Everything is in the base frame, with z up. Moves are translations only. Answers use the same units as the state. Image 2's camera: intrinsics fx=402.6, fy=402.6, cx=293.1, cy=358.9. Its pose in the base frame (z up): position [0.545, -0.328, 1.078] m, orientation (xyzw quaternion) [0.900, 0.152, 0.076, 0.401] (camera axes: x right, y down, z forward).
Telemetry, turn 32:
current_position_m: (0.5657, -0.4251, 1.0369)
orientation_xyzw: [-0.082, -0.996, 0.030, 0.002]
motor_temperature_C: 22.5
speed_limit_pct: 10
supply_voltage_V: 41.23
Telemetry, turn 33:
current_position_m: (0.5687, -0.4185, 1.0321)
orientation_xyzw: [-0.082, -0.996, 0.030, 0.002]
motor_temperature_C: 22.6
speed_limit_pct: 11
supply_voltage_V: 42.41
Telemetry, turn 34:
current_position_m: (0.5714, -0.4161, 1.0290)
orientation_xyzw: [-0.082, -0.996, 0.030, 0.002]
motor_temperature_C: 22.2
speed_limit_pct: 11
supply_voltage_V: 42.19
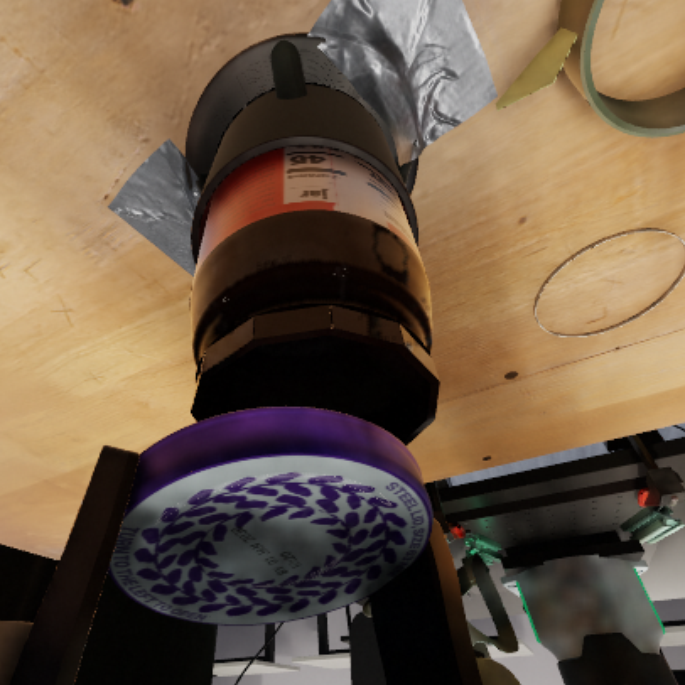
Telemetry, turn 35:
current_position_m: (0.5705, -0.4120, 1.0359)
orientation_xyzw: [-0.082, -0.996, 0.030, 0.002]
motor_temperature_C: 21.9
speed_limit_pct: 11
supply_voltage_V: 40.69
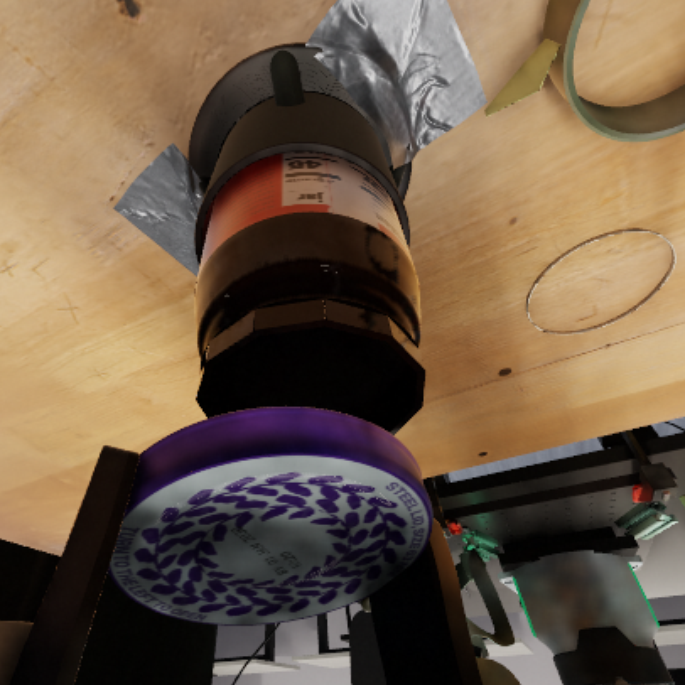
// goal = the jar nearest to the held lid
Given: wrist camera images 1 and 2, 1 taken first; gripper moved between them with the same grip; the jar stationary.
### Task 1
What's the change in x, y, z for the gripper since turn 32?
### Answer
(0.0048, 0.0131, -0.0010)
